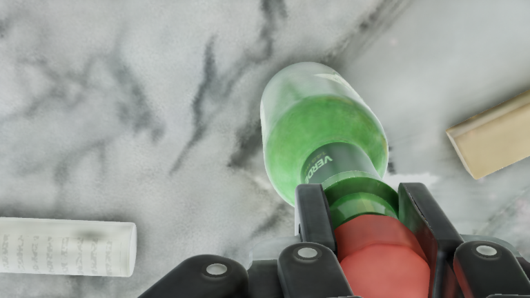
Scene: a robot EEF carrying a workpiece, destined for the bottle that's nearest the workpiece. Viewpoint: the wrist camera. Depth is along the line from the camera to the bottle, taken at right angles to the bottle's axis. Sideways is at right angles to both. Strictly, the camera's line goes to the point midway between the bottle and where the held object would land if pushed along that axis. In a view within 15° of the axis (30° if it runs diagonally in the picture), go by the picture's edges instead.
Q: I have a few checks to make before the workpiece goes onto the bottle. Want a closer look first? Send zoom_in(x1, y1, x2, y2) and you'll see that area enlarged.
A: zoom_in(270, 128, 440, 298)
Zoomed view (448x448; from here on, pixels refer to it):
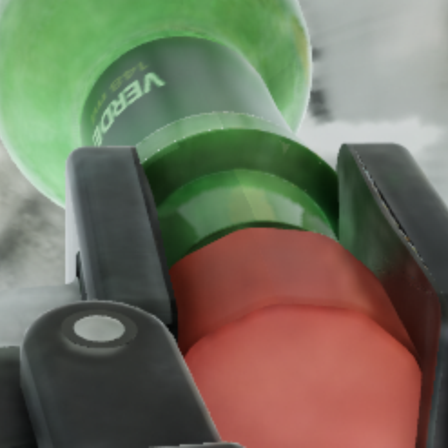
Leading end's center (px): (263, 339)
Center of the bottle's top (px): (257, 320)
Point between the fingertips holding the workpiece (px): (228, 226)
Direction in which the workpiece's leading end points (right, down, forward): [-0.03, -0.33, 0.94]
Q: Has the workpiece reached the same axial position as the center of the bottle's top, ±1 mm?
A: No
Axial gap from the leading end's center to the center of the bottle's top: 3.4 mm
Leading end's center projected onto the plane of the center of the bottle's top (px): (257, 323)
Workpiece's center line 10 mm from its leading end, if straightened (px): (284, 390)
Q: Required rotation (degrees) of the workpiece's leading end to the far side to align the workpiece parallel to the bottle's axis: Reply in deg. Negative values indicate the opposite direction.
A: 2.9
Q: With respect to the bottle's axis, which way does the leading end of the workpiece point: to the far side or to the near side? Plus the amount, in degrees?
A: Near side, 2.9°
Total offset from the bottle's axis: 0.3 mm
